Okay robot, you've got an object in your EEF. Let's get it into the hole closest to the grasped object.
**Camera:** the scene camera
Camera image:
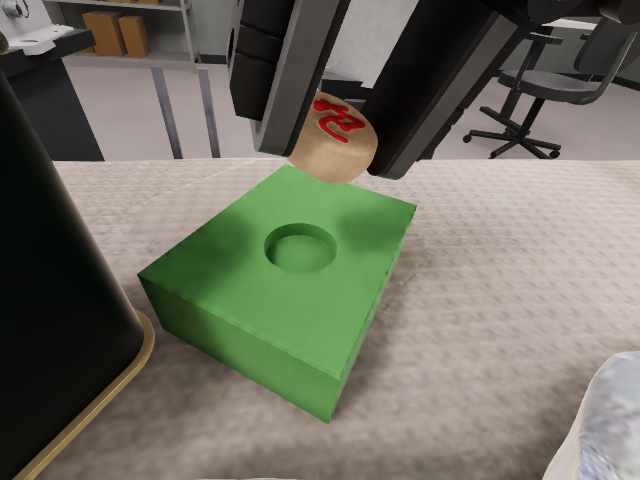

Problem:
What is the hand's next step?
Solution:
Tilt the object's top 19° left and 10° to the far side, pivoting on its bottom. Move the object 4 mm left and 5 mm to the far side. Then slide it straight in.
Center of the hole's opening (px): [300, 245]
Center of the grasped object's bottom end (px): [319, 152]
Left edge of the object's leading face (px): [274, 135]
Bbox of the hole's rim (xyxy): [263, 223, 337, 272]
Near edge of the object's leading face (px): [315, 181]
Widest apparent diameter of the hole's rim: 74 px
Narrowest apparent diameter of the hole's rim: 50 px
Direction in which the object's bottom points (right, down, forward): [-0.40, 0.57, 0.71]
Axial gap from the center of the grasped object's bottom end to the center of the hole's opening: 37 mm
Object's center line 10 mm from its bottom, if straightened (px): [322, 112]
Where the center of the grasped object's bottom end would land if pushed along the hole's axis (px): [310, 256]
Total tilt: 21°
